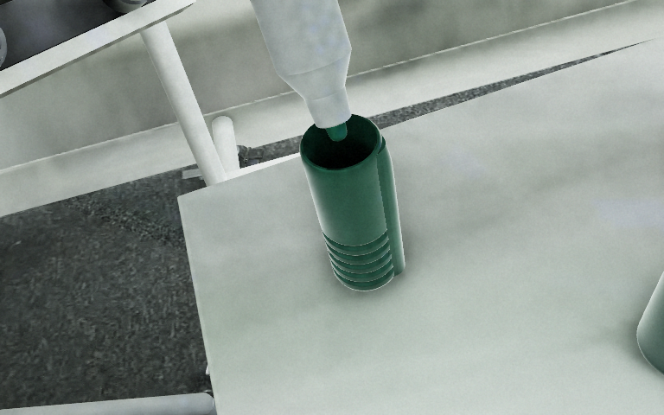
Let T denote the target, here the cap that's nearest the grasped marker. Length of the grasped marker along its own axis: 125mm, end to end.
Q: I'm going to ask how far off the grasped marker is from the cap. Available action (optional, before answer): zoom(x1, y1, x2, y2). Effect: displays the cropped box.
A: zoom(250, 0, 460, 210)
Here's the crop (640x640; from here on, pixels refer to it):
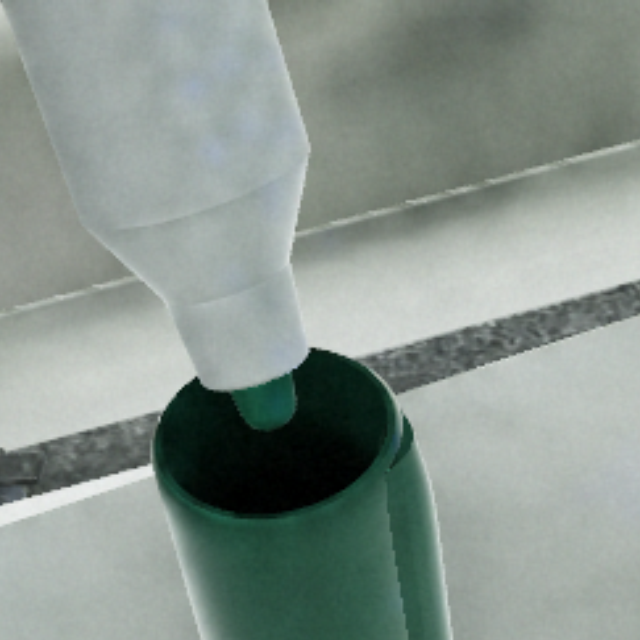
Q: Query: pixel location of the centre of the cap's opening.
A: (274, 431)
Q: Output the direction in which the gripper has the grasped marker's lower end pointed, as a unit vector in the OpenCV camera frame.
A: [0.30, 0.85, 0.44]
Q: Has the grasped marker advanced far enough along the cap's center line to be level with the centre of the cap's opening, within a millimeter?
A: Yes
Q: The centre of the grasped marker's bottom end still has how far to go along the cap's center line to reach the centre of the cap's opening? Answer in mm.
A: 0.6 mm
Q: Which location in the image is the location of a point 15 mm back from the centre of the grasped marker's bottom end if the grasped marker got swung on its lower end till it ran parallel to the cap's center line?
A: (240, 236)
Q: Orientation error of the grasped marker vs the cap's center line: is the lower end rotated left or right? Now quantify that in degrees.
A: 7° right
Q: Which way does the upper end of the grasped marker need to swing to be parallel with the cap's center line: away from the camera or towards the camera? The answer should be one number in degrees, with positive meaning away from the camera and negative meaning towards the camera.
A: -23
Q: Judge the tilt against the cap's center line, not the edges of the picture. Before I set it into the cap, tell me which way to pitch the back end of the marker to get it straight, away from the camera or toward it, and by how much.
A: Toward the camera by 23°
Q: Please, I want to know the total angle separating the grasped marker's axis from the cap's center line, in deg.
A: 24
